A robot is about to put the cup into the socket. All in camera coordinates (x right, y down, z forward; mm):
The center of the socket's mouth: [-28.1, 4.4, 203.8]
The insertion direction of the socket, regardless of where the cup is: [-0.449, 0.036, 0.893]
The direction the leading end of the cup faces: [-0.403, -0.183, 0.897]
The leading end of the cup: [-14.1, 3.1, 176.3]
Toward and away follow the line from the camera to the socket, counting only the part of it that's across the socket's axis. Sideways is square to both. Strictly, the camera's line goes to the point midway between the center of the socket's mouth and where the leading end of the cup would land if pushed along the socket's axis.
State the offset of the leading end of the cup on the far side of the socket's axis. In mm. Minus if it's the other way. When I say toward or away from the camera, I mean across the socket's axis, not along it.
0.2
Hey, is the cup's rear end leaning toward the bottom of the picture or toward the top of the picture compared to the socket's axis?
down
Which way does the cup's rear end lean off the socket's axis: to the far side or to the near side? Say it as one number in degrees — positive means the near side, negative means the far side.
3
